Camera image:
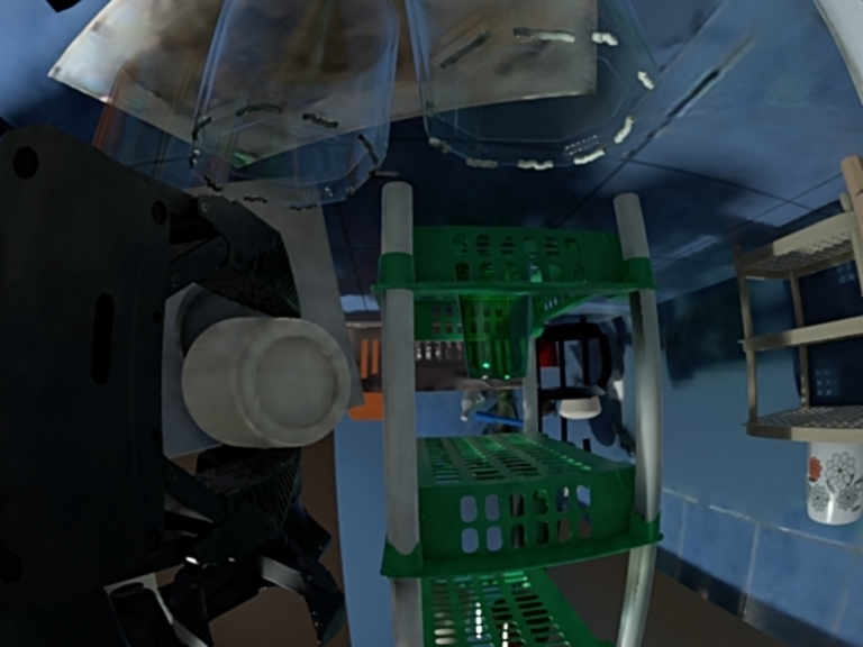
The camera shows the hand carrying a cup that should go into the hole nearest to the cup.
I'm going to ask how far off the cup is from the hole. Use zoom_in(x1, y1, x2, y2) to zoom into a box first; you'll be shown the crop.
zoom_in(30, 210, 380, 560)
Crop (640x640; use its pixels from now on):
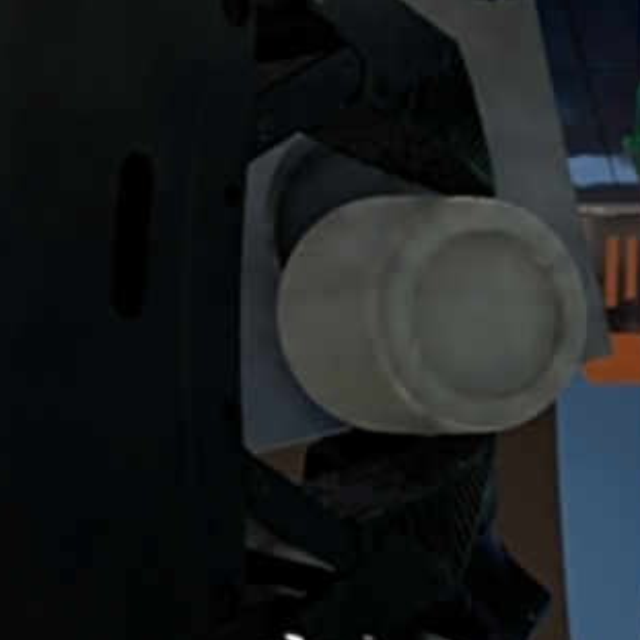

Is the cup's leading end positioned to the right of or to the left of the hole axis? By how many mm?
Right, 5.6 mm

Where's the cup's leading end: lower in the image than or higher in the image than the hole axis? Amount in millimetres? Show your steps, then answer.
Leading end at [390, 314], hole at [377, 218]
Gap along the axis ≈ 8.9 mm
Pushed straight in, it lands at [389, 314]
Its miss has a component of 95.6 px toward the bottom of the picture
Scale that way ≈ 3.06 px/mm
Offset = 95.6 / 3.06 = 31.2 mm
Answer: Lower, 31.2 mm

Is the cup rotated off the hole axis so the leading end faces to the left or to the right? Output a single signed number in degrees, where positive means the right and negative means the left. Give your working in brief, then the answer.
Leading end at [390, 314]
50 mm back along its center line: [442, 314]
If it were straight, that would be at [400, 314]
The difference has a component of 42.5 px to the right
At about 3.88 px/mm, that's 42.5 / 3.88 = 11.0 mm
Its back end leans asin(11.0 / 50) = 13° that way, so its leading end points to the left
Answer: -13

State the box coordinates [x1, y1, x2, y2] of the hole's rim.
[264, 104, 489, 336]

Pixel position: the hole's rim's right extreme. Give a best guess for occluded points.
[489, 226]

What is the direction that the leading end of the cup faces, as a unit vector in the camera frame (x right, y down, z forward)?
[-0.67, 0.13, 0.73]

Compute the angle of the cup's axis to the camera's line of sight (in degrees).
15 deg
